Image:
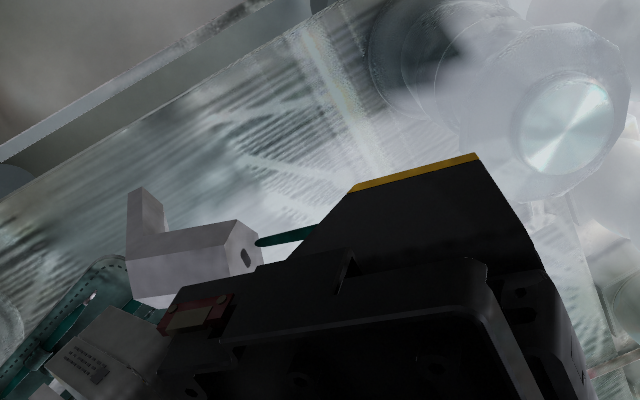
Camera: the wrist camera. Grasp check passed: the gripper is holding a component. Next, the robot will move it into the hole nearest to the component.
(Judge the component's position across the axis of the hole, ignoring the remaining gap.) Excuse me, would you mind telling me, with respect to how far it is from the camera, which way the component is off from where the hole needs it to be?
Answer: Too far from the camera

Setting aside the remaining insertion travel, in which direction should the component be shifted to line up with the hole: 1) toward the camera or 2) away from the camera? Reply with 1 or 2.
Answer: 1

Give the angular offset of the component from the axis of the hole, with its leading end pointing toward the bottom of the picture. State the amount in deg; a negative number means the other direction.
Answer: 2

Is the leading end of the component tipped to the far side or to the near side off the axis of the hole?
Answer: Far side

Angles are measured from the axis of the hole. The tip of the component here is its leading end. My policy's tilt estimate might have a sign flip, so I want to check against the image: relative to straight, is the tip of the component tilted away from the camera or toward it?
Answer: The tip is tilted away from the camera.

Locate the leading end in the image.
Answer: (256, 244)

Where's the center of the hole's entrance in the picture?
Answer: (245, 258)

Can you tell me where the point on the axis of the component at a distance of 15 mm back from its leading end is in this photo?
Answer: (289, 236)

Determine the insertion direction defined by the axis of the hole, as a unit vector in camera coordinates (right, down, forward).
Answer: [-0.90, 0.17, 0.40]

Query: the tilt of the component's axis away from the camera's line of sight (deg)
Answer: 52

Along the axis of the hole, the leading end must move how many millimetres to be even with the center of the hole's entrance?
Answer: 1.0 mm

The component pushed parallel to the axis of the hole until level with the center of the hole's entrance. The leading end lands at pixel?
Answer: (253, 244)

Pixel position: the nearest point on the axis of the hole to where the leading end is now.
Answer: (248, 257)

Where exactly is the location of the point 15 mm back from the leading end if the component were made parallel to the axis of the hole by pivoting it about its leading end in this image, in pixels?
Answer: (292, 238)
